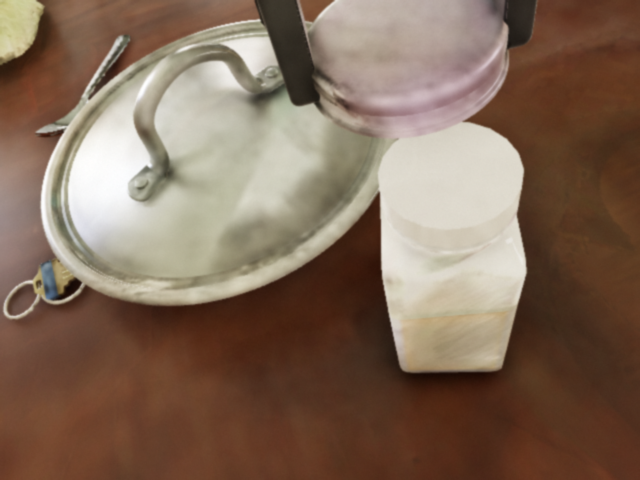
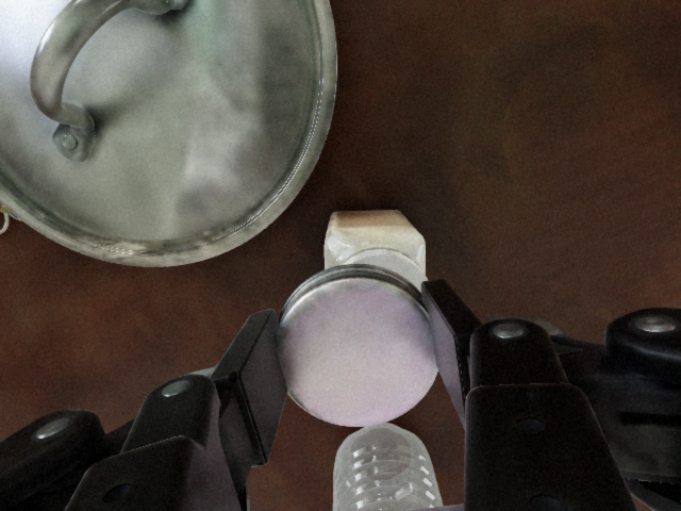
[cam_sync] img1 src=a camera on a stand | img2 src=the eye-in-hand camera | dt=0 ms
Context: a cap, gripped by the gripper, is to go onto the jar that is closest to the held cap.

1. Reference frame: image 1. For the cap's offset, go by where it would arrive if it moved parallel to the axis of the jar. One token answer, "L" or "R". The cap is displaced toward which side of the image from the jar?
L
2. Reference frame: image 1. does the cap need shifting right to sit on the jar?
yes
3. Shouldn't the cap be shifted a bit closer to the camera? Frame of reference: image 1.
Yes
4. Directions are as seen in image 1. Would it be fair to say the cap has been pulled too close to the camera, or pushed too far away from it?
pushed
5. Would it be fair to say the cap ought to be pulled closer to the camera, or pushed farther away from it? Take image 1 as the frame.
pulled
